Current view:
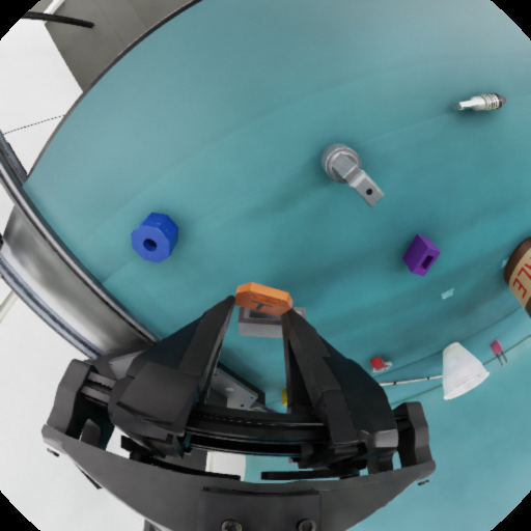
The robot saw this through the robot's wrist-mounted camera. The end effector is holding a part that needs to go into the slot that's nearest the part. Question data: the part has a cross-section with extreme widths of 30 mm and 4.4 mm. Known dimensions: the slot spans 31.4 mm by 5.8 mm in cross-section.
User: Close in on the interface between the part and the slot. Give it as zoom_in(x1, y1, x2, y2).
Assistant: zoom_in(190, 250, 330, 390)
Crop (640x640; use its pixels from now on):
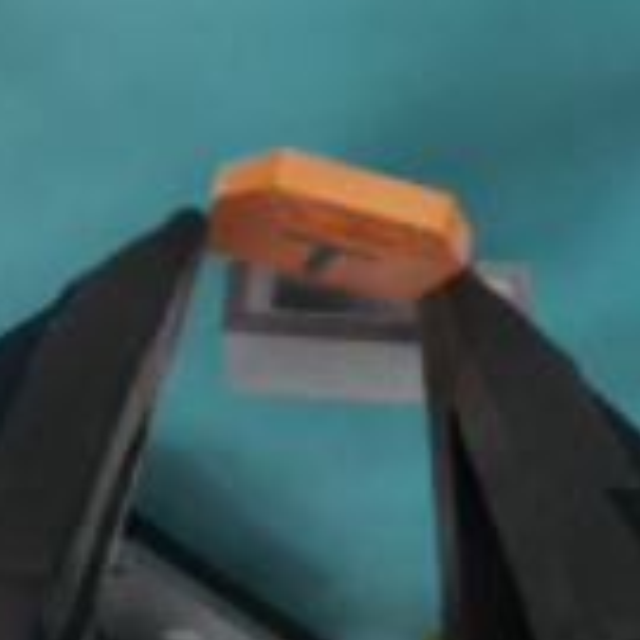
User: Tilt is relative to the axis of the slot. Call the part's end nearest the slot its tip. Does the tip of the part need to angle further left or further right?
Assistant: Further right
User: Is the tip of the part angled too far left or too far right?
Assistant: Too far left
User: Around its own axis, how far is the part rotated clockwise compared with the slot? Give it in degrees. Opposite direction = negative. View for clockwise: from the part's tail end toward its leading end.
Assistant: 11
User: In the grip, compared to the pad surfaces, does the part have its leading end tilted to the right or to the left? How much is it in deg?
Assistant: 0°
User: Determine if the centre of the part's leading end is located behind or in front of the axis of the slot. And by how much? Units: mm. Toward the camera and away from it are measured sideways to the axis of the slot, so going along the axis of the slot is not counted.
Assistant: Behind, 0.7 mm
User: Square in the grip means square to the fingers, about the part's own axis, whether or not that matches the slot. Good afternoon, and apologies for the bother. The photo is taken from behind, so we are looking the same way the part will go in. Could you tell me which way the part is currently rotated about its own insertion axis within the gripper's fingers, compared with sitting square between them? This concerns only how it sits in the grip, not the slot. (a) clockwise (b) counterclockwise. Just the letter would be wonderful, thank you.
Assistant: a
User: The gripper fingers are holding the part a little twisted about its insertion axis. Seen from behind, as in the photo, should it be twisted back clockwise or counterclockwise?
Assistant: Counterclockwise
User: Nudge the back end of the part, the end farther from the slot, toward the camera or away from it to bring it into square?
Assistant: Away from it
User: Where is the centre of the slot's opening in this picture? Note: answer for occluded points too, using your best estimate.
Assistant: (379, 297)
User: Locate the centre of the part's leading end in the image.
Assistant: (307, 263)
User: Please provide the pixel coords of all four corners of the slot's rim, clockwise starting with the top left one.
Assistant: (274, 271), (485, 283), (484, 321), (271, 309)
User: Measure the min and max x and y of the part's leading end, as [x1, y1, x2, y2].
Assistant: [202, 220, 410, 305]
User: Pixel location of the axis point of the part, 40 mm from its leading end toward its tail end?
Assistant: (351, 207)
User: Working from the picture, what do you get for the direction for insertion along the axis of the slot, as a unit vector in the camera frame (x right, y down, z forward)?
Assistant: [-0.07, 0.46, 0.89]
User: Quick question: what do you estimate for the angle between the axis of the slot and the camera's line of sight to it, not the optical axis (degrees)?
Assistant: 17°
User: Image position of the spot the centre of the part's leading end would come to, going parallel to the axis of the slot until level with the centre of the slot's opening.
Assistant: (306, 273)
